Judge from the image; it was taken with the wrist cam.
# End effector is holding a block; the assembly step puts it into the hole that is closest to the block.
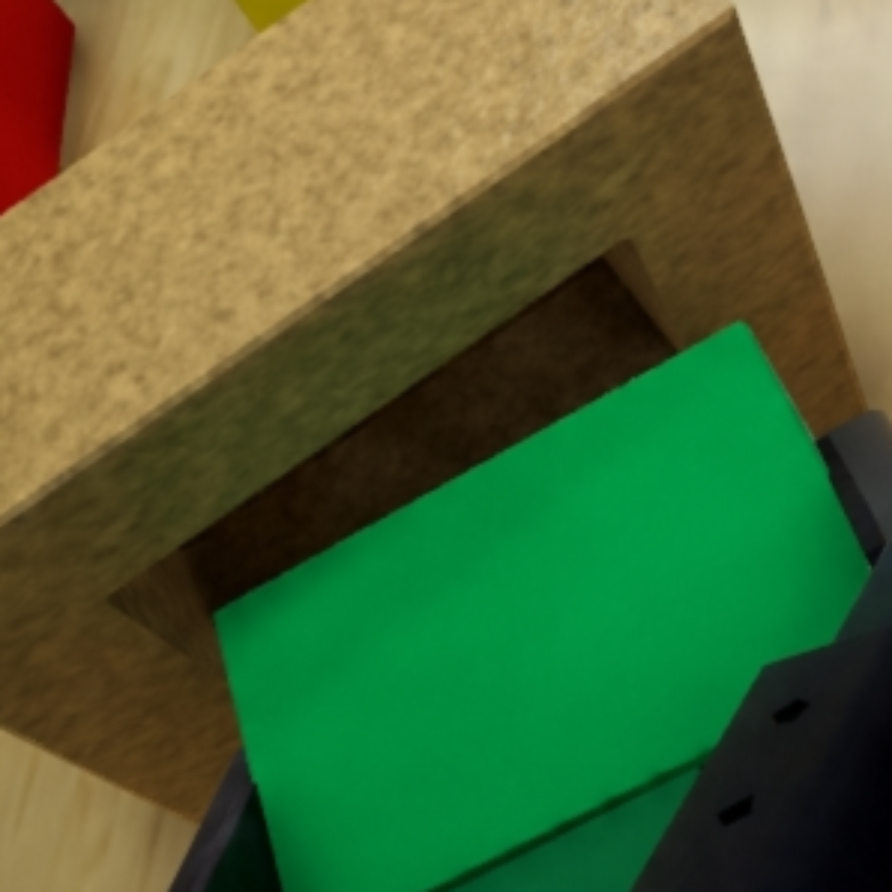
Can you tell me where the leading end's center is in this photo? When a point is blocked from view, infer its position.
(527, 531)

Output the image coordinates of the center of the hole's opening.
(425, 485)

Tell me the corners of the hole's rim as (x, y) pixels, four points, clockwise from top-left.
(102, 599), (629, 234), (705, 387), (251, 699)

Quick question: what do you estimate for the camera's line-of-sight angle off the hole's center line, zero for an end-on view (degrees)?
57 degrees

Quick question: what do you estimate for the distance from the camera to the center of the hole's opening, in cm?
17.7 cm

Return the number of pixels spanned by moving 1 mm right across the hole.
9.1

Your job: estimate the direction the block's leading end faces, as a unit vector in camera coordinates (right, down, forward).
[-0.29, -0.73, 0.62]

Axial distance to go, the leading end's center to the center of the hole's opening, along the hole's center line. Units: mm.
9 mm

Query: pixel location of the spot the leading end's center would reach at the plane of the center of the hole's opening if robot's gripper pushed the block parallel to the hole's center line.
(491, 474)

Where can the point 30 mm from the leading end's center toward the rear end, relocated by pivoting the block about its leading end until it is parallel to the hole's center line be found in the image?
(672, 756)

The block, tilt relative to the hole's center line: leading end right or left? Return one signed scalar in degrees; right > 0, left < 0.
10

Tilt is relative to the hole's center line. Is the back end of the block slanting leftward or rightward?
It slants leftward.

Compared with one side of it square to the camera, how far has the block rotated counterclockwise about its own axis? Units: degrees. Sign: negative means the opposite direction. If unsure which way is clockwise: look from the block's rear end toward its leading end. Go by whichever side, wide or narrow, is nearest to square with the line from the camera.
13

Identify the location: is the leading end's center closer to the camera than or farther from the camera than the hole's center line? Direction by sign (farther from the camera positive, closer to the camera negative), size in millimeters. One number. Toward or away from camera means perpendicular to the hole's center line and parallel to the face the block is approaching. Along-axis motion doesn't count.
5

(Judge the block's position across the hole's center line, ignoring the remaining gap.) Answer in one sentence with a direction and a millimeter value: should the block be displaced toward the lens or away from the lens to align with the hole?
It should be displaced 5 mm toward the lens.

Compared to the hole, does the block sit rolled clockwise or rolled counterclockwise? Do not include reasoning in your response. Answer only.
Counterclockwise

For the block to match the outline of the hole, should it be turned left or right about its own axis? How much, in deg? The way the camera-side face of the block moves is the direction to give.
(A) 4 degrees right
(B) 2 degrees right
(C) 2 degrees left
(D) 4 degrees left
A

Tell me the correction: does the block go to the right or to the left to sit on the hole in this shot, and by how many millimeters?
To the left, 7 millimeters
